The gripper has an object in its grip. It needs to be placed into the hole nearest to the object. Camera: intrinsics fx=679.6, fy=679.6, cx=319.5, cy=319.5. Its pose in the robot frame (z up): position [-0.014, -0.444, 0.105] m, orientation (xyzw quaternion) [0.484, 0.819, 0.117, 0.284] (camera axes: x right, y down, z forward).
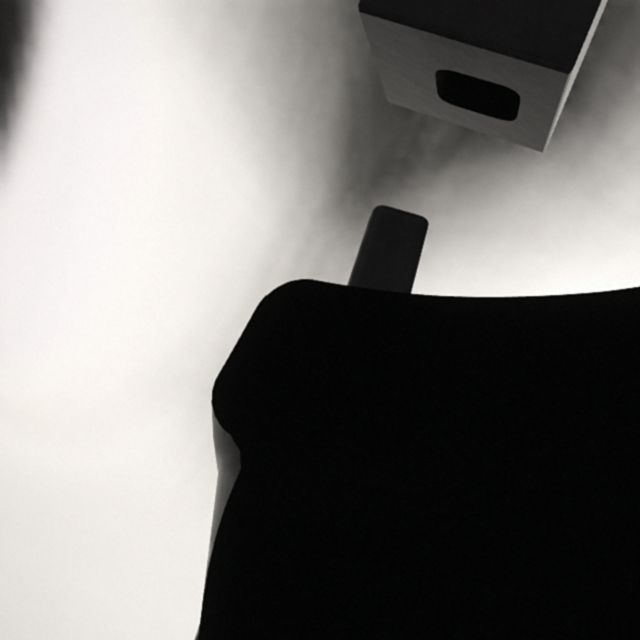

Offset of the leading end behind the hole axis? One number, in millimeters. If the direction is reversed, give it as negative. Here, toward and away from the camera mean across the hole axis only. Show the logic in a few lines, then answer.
Leading end at (399, 217), hole at (476, 96)
Gap along the axis ≈ 16.8 mm
Pushed straight in, it lands at (443, 108)
Its miss has a component of 23.4 px away from the viewer
Scale that way ≈ 2.55 px/mm
Offset = 23.4 / 2.55 = 9.2 mm
=> 9.2
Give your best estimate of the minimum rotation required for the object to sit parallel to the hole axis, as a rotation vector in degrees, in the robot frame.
[2, 7, -6]
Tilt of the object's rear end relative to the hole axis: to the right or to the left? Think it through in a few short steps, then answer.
Leading end at (399, 217)
10 mm back along its center line: (379, 283)
If it were straight, that would be at (372, 282)
The difference has a component of 7.2 px to the right
At about 6.98 px/mm, that's 7.2 / 6.98 = 1.0 mm
Its rear end leans asin(1.0 / 10) = 6° that way, so its leading end points to the left
=> right
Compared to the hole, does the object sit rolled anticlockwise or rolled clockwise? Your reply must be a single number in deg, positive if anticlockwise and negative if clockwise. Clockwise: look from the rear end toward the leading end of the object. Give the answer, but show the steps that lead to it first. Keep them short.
Across its leading end, its midline runs from (372, 209) to (426, 226)
Matched to the hole, that would run from (372, 211) to (426, 224)
So it's rolled about 13° clockwise
=> -13
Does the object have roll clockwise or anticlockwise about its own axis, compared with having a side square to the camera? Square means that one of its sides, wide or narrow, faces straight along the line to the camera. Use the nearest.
clockwise
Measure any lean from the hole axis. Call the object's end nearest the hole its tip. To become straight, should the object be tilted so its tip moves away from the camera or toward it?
It should be tilted so its tip moves toward the camera.
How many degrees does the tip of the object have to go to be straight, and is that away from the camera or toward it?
8°, toward the camera
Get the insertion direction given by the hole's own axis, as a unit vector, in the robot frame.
[-0.83, -0.14, -0.54]
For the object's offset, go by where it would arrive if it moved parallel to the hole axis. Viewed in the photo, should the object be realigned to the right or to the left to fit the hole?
Right
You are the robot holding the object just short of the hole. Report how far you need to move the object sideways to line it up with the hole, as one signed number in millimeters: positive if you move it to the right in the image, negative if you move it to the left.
+3.5 mm
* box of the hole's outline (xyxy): [435, 69, 520, 120]
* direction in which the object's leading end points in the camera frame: [0.29, -0.95, 0.11]
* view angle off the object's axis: 74°
